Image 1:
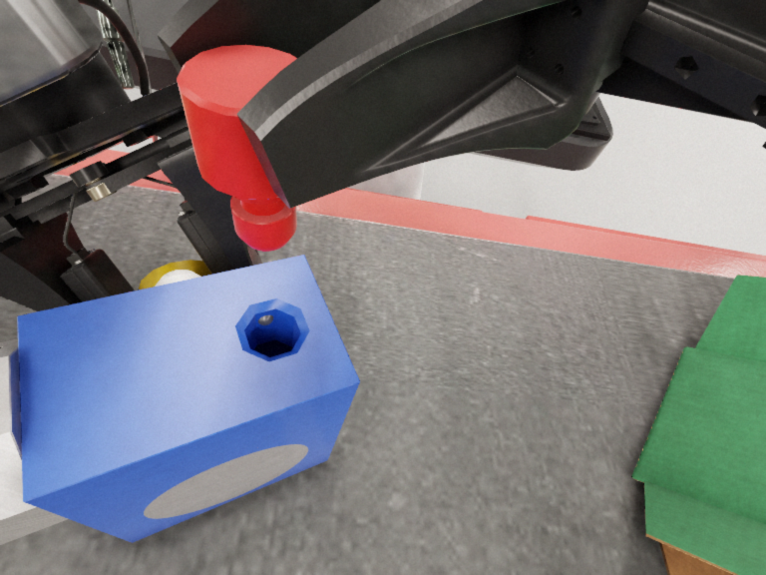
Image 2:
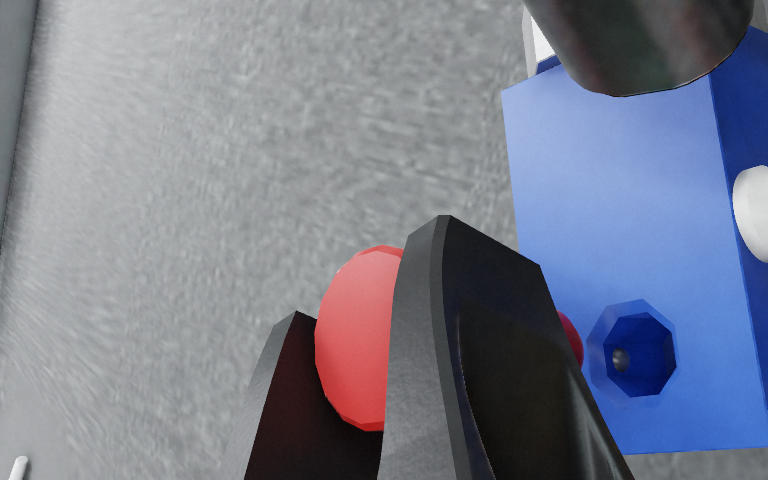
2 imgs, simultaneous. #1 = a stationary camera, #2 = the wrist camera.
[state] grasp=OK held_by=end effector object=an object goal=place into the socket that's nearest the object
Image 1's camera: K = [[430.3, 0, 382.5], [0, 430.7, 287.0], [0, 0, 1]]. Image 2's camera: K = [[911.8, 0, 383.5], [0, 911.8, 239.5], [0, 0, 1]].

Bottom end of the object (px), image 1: (267, 235)
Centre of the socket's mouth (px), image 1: (272, 328)
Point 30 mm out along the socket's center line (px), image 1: (273, 275)
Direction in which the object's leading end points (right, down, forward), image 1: [-0.13, 0.61, 0.78]
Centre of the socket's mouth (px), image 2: (631, 354)
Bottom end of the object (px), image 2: (555, 354)
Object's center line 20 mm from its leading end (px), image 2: (479, 347)
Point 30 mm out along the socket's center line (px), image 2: (534, 354)
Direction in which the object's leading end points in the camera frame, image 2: [0.73, 0.14, 0.67]
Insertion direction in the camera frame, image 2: [0.77, 0.08, 0.63]
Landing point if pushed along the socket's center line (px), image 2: (672, 354)
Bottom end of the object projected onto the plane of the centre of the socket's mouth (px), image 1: (268, 304)
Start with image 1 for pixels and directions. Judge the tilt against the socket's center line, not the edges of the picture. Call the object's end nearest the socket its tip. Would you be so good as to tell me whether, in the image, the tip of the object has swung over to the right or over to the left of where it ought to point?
It has swung 3.9° over to the right.
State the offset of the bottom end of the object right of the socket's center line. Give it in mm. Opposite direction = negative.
-2
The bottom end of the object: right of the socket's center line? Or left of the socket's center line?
Left
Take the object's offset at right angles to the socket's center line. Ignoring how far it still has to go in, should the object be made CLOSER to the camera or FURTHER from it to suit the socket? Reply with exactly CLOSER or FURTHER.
CLOSER
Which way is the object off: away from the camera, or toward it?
away
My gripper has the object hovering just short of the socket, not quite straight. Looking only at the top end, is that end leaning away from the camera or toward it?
Away from the camera.
